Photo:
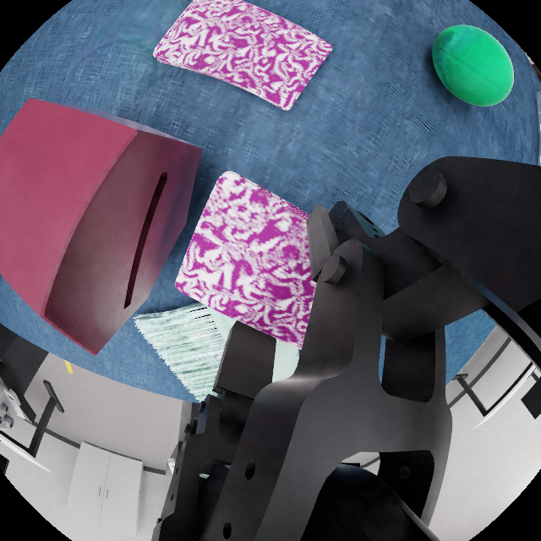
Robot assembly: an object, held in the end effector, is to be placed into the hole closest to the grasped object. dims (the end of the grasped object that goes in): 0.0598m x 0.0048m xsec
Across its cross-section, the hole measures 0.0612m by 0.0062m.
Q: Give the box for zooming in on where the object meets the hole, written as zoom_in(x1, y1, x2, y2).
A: zoom_in(60, 90, 360, 390)
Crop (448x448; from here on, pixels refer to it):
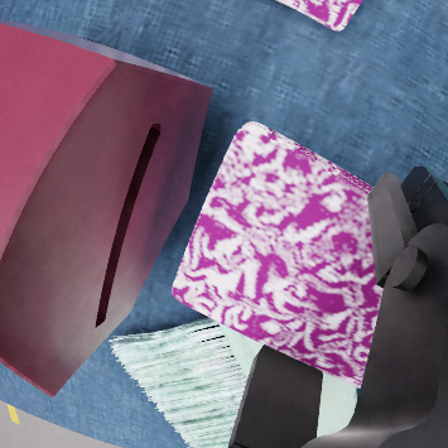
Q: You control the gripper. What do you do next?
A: Swing the object's rear end 2.9° towards the camera, pivoting on its leading end. Roll it 11.6° clockwise, as seen from its rear end. Shift the object 14 mm down in the image and 4 mm towards the camera. Then slide it straight in.
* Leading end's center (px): [197, 218]
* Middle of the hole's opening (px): [119, 238]
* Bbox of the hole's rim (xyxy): [95, 124, 160, 327]
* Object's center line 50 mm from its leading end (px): [361, 305]
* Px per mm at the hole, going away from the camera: 1.5
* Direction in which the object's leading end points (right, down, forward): [-0.87, -0.46, -0.19]
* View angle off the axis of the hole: 67.2°
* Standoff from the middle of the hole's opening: 15 mm
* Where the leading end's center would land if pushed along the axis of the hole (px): [149, 193]
